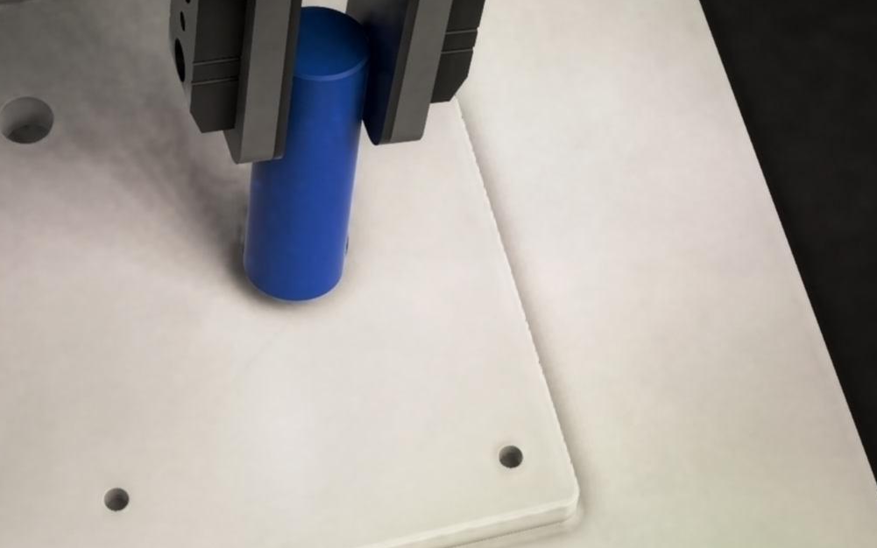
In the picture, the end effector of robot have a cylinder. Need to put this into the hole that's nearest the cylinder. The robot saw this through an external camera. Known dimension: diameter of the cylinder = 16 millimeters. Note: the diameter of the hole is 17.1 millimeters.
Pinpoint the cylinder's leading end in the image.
(293, 265)
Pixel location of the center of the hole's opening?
(294, 239)
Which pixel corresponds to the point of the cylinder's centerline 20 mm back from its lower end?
(302, 178)
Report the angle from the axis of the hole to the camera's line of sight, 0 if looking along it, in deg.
28°
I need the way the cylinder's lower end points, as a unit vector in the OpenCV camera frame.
[-0.10, 0.67, 0.73]
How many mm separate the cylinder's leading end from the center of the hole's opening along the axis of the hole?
2.5 mm
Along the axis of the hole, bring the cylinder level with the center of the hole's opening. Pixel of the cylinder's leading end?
(293, 272)
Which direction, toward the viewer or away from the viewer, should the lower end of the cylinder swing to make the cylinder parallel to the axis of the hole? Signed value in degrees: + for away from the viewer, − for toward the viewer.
15
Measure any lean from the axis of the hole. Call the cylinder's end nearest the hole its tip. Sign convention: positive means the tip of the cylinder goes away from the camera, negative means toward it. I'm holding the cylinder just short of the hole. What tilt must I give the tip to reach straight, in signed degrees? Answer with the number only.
15
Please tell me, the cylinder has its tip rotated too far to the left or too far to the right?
Too far to the left.
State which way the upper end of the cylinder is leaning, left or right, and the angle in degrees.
Right, 4 degrees
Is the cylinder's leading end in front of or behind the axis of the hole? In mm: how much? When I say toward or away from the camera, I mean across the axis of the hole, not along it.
in front, 6.1 mm
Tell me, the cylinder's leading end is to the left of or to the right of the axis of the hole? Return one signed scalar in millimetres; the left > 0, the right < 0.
0.2
